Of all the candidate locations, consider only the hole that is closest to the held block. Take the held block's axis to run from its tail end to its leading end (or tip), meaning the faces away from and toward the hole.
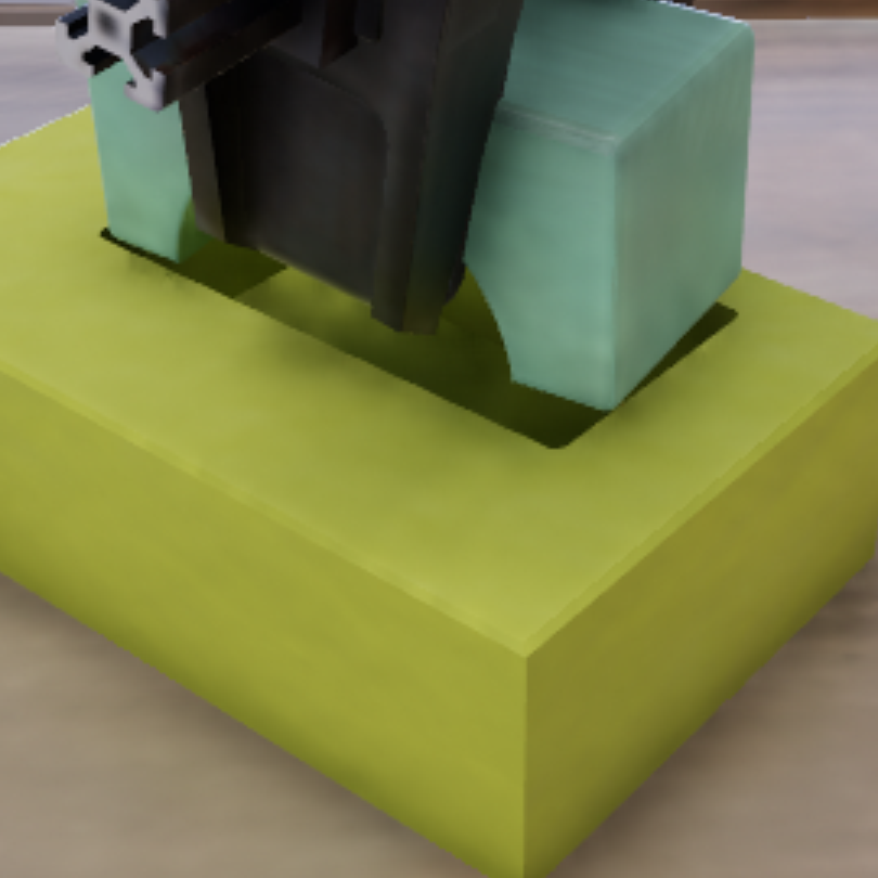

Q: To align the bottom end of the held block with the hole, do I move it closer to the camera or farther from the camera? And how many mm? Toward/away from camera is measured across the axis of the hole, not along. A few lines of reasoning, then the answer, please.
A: Leading end at [421, 258], hole at [409, 272]
Gap along the axis ≈ 2.6 mm
Pushed straight in, it lands at [422, 279]
Its miss has a component of 7.5 px closer to the camera
Scale that way ≈ 4.88 px/mm
Offset = 7.5 / 4.88 = 1.5 mm
Final answer: farther, 1.5 mm
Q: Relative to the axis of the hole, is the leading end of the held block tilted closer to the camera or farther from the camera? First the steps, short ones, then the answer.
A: Leading end at [421, 258]
10 mm back along its center line: [419, 175]
If it were straight, that would be at [419, 174]
The difference has a component of 1.2 px closer to the camera
At about 4.67 px/mm, that's 1.2 / 4.67 = 0.3 mm
Its tail end leans asin(0.3 / 10) = 2° that way, so its leading end points farther from the camera
Final answer: farther
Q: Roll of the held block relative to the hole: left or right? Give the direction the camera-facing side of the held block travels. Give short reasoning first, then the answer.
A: Across its leading end, its midline runs from [191, 181] to [681, 345]
Matched to the hole, that would run from [216, 166] to [659, 365]
So it's rolled about 8° right
Final answer: right
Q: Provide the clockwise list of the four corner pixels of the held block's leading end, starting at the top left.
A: [106, 239], [269, 127], [745, 277], [610, 421]
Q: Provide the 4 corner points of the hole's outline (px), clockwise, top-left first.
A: [93, 234], [296, 130], [745, 311], [556, 454]
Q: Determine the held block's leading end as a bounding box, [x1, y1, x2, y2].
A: [106, 127, 745, 421]
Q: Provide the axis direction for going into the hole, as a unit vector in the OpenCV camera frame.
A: [-0.01, 0.81, 0.58]
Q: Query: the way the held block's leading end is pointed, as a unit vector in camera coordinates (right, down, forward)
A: [-0.01, 0.80, 0.61]
